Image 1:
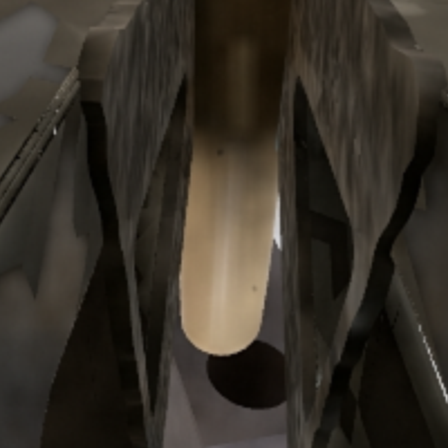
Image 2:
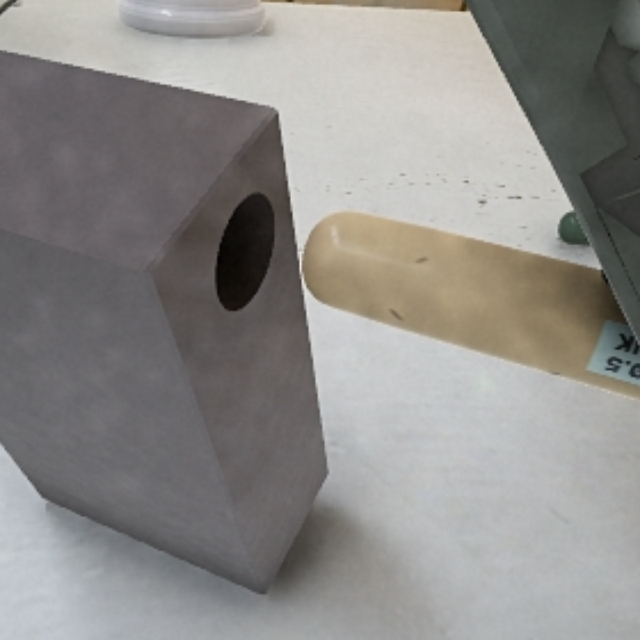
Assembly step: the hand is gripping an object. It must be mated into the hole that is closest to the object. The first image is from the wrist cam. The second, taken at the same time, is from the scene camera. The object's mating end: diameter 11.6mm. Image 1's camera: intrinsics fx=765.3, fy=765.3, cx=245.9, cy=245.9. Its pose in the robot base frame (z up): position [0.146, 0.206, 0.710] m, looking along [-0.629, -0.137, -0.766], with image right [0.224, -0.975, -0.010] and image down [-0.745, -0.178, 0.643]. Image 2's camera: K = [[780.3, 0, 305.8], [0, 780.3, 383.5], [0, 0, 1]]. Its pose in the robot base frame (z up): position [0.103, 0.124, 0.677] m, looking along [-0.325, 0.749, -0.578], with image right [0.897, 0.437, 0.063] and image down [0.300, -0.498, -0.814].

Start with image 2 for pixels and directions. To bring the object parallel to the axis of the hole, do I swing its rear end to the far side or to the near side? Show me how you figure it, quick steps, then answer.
If it were straight, the object would be seen about 68° from end-on
It's seen about 79° from end-on
Its rear end leans 79 - 68 = 11° to the far side, so its leading end points to the near side
=> near side

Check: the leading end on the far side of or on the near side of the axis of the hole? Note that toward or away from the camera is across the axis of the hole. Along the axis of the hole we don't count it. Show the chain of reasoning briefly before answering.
Image 2: leading end at (306, 249), hole at (246, 253)
Image 1: leading end at (219, 341), hole at (251, 372)
Let g be the gap along the axis, d the offset away from image 2's camera, and s the offset downward in image 2
s ≈ -2.0 mm
In image 2 it looks 6.0 mm out along the axis: 0.9 g + 0.44 d + 0.01 s = 6.0
In image 1 it looks -5.3 mm across the axis (right is positive): -0.97 d + 0.24 s = -5.3
Solving: g = 4.3 mm, d = 5.0 mm
=> far side
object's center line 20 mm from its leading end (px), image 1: (227, 214)
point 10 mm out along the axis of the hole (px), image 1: (269, 321)
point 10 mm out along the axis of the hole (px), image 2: (334, 278)
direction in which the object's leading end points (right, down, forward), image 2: [-0.95, -0.28, 0.15]
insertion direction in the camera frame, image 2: [-0.90, -0.30, 0.32]
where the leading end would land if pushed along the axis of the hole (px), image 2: (270, 240)
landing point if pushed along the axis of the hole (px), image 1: (213, 362)

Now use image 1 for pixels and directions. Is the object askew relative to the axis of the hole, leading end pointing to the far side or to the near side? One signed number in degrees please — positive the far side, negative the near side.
-3

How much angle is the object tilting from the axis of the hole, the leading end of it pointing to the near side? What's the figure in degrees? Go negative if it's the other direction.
3
